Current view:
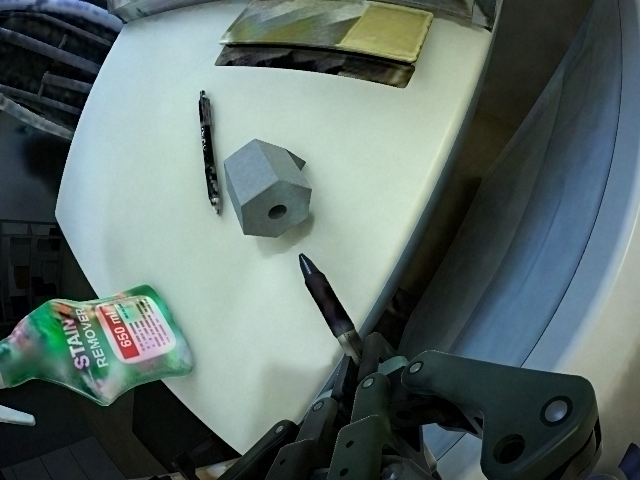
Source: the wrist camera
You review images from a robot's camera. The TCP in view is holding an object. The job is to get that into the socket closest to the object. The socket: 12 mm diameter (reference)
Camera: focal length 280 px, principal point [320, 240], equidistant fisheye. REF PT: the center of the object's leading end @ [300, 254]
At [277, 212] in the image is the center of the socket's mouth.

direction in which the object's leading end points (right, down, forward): [-0.46, -0.76, 0.45]
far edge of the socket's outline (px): [280, 217]
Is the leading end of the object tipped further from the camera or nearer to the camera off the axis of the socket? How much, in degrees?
4° nearer
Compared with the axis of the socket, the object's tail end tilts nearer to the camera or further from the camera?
further
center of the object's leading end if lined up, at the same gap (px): [298, 253]
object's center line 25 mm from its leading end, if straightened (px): [321, 293]
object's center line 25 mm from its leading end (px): [322, 293]
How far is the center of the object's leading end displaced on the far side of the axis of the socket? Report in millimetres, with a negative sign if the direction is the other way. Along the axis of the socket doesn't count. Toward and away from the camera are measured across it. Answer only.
2.2
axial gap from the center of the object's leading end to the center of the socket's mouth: 31.8 mm
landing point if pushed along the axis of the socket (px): [279, 213]
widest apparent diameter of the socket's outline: 20 px
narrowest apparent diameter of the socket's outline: 13 px
